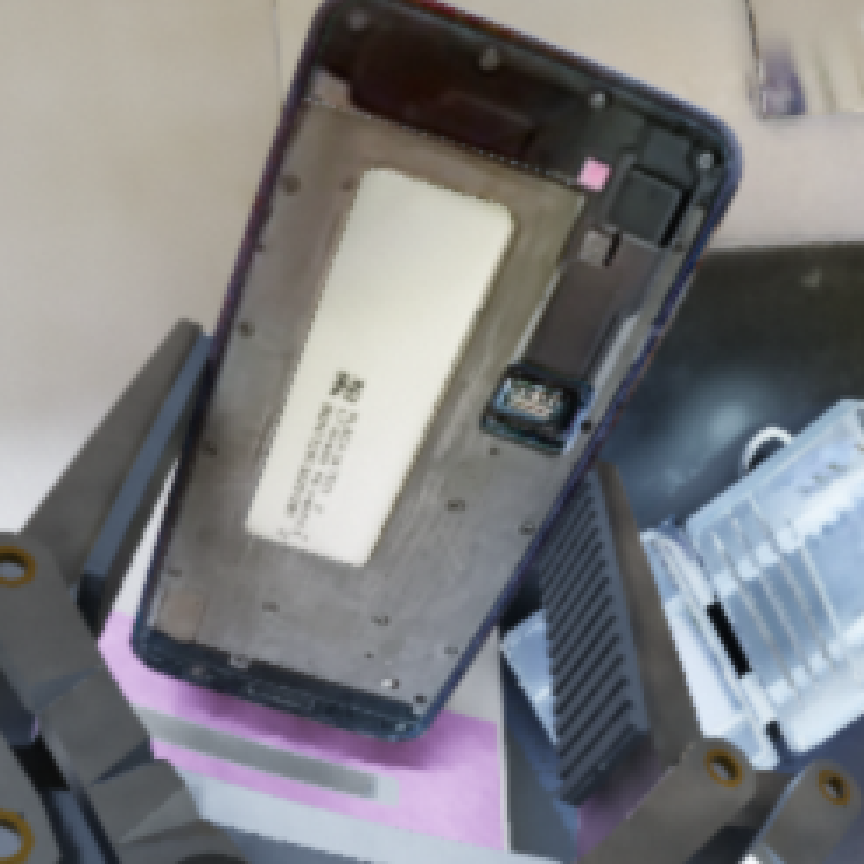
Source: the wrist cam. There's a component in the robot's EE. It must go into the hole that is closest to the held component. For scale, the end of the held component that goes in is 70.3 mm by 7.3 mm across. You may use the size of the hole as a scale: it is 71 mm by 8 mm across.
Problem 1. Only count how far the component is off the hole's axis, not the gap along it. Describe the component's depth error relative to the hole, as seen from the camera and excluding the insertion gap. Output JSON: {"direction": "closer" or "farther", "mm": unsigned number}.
{"direction": "closer", "mm": 1.9}

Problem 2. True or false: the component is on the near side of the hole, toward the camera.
True
